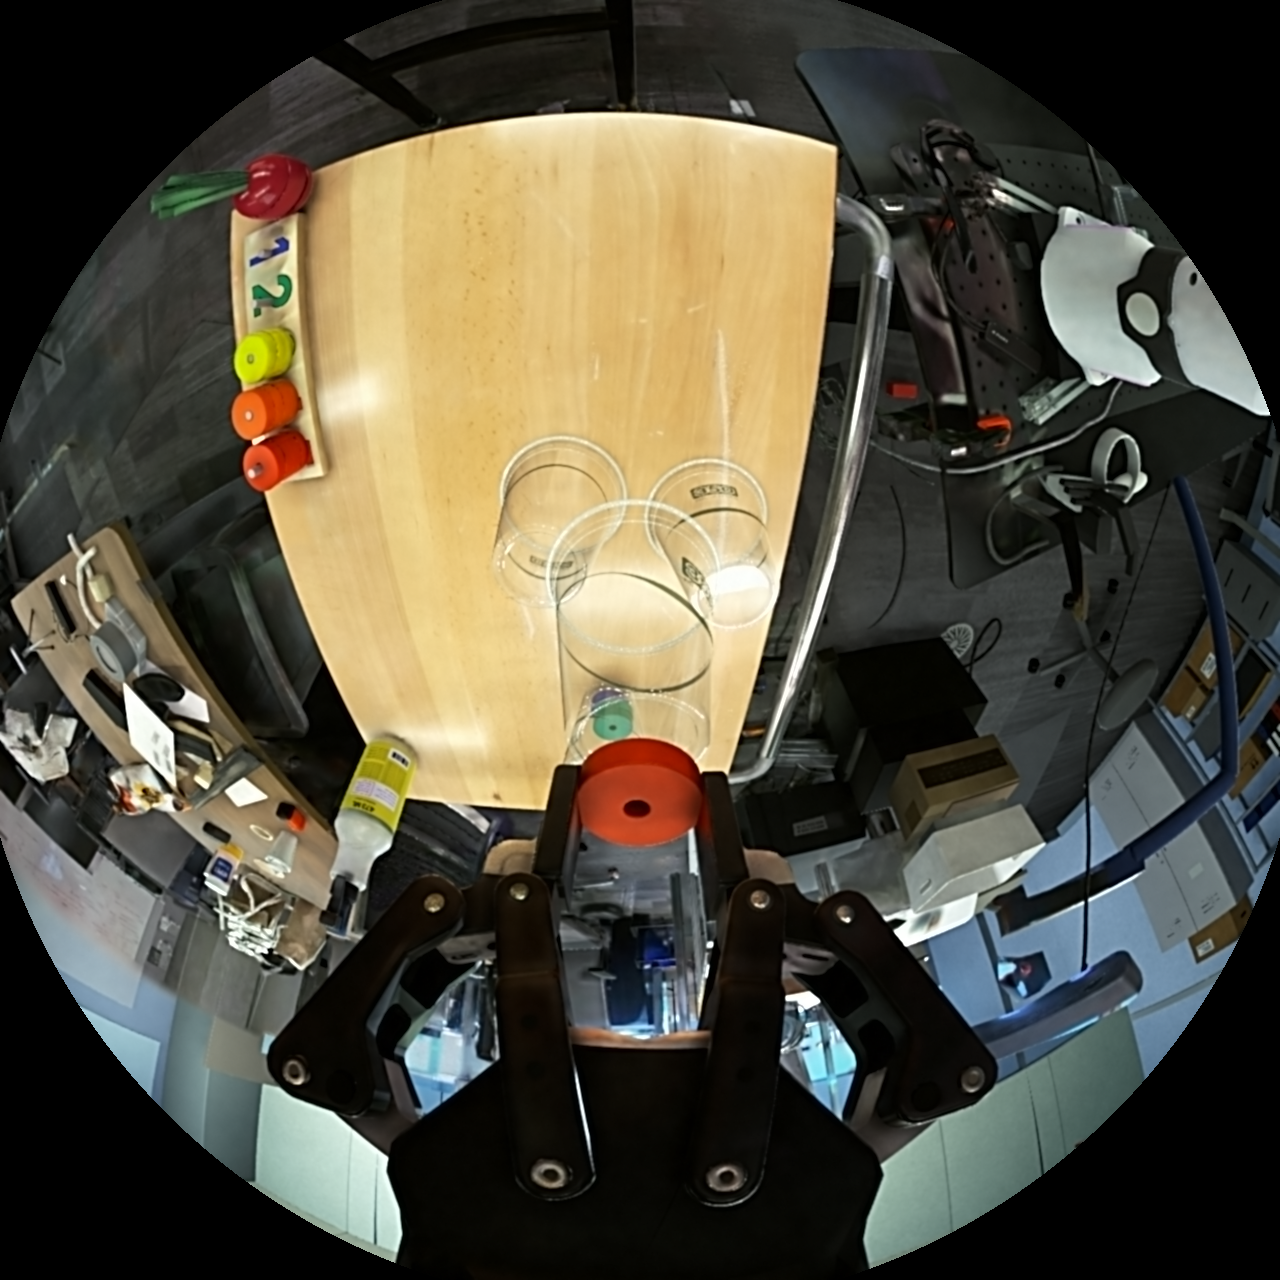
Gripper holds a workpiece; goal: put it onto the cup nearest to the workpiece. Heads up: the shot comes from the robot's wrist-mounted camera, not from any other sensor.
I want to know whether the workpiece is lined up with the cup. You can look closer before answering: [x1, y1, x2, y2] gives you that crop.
[450, 560, 770, 880]
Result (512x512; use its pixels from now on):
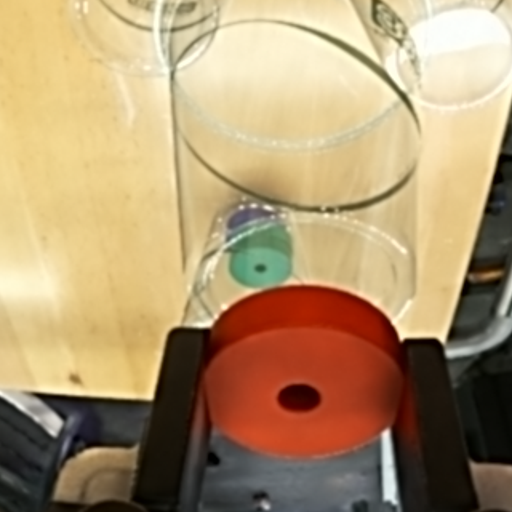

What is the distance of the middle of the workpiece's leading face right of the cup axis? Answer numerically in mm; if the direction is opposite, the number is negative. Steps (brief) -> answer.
Leading end at [302, 357], cup at [301, 282]
Gap along the axis ≈ 27.0 mm
Pushed straight on, it lands at [299, 251]
Its miss has a component of 1.1 px left
Scale that way ≈ 4.65 px/mm
Offset = 1.1 / 4.65 = 0.2 mm
=> -0.2

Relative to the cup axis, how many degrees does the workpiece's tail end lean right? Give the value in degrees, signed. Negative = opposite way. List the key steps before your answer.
Leading end at [302, 357]
10 mm back along its center line: [302, 397]
If it were straight, that would be at [304, 402]
The difference has a component of 1.3 px left
At about 5.68 px/mm, that's 1.3 / 5.68 = 0.2 mm
Its tail end leans asin(0.2 / 10) = 1° that way, so its leading end points right
=> -1

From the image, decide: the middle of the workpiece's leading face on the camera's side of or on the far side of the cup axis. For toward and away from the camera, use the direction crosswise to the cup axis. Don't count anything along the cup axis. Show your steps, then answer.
Leading end at [302, 357], cup at [301, 282]
Gap along the axis ≈ 27.0 mm
Pushed straight on, it lands at [299, 251]
Its miss has a component of 31.3 px towards the camera
Scale that way ≈ 3.05 px/mm
Offset = 31.3 / 3.05 = 10.3 mm
=> camera's side

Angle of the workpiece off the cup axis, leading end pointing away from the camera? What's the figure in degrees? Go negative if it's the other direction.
9

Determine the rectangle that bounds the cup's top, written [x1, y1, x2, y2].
[208, 216, 393, 337]

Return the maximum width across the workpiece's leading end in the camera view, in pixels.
199 px

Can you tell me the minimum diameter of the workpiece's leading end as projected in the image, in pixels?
135 px

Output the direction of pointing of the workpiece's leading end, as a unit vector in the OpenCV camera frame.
[0.00, -0.48, 0.88]
